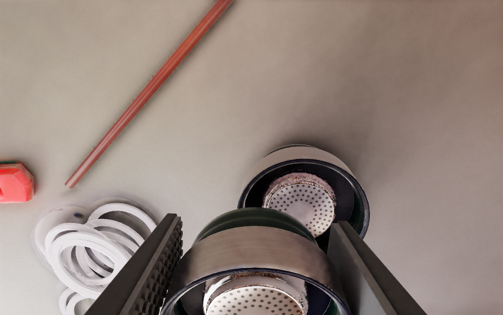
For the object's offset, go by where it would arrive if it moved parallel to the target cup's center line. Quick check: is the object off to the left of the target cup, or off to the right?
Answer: It's off to the left.

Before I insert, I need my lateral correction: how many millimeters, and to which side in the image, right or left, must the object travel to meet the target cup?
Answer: 24 mm, right

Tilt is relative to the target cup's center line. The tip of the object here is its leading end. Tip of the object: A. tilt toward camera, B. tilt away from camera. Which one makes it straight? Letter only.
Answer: B

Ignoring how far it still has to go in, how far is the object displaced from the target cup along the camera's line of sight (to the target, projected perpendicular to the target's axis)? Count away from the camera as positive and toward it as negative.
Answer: +9 mm

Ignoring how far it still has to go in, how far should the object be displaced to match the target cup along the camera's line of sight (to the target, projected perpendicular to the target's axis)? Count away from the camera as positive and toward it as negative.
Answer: -9 mm

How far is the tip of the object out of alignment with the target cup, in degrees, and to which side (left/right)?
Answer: 3 degrees, left
